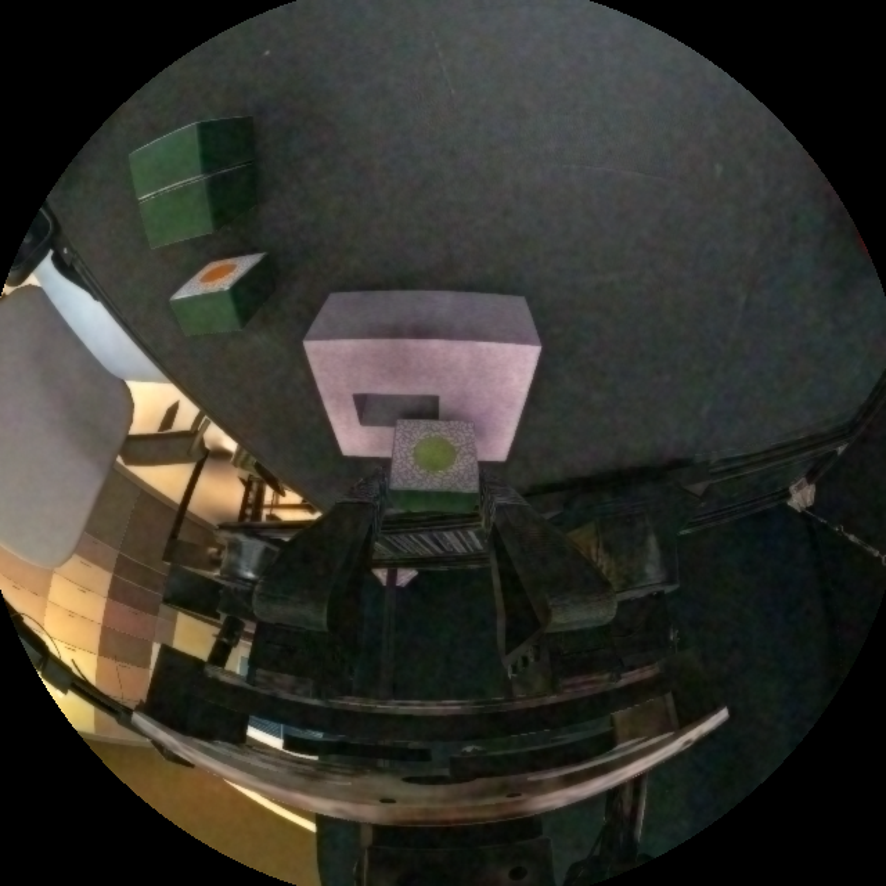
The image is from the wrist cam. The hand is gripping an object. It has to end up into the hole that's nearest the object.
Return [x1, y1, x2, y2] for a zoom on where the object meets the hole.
[280, 330, 510, 560]
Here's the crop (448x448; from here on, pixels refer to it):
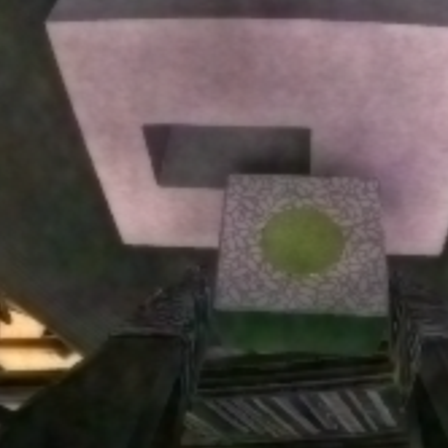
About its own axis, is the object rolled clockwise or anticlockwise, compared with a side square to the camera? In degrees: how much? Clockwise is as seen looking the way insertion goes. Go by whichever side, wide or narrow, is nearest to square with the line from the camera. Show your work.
Across its leading end, its midline runs from [229, 197] to [374, 202]
Square to the camera, that would run from [229, 197] to [374, 201]
So it's rolled about 1° clockwise
Answer: Clockwise, 1 degree
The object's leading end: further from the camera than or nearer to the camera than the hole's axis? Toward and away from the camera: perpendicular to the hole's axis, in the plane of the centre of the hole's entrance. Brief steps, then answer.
Leading end at [302, 199], hole at [228, 159]
Gap along the axis ≈ 1.4 mm
Pushed straight in, it lands at [302, 195]
Its miss has a component of 29.3 px further from the camera
Scale that way ≈ 2.56 px/mm
Offset = 29.3 / 2.56 = 11.4 mm
Answer: Further
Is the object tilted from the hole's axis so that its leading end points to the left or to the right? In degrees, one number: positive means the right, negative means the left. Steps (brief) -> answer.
Leading end at [302, 199]
30 mm back along its center line: [299, 304]
If it were straight, that would be at [297, 303]
The difference has a component of 2.4 px to the right
At about 4.4 px/mm, that's 2.4 / 4.4 = 0.5 mm
Its tail end leans asin(0.5 / 30) = 1° that way, so its leading end points to the left
Answer: -1
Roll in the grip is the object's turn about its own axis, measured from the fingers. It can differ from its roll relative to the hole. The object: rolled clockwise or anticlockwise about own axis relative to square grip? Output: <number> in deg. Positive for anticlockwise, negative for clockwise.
+2
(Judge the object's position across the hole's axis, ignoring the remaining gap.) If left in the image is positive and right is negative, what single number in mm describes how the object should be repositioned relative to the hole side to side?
+19.1 mm
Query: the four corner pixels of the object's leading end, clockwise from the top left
[226, 170], [380, 176], [370, 225], [231, 221]
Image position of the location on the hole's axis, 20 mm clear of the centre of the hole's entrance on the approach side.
[218, 226]
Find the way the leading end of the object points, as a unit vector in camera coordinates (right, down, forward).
[0.01, -0.81, 0.58]
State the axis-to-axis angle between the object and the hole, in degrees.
1 degree
